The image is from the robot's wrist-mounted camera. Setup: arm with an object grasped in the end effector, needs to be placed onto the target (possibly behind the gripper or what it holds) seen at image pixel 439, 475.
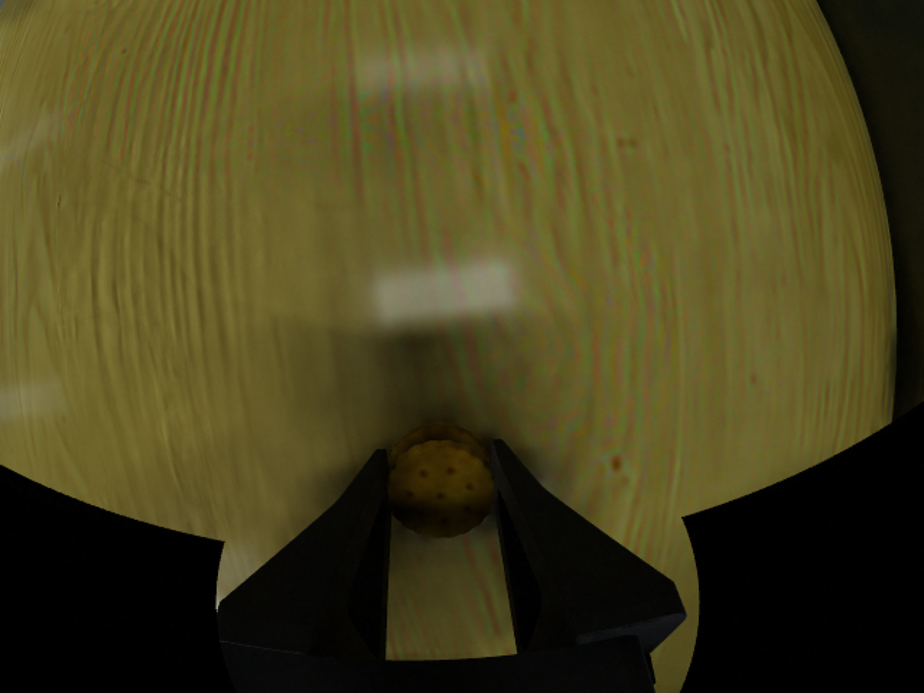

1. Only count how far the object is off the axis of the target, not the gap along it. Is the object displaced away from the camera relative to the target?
Yes
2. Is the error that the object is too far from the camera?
Yes
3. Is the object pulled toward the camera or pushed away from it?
pushed
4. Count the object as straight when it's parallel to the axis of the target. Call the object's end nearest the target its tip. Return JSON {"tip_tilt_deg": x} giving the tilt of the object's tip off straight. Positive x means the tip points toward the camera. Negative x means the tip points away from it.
{"tip_tilt_deg": 6}
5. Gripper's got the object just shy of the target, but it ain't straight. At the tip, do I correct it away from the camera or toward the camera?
Away
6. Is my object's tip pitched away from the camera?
No.
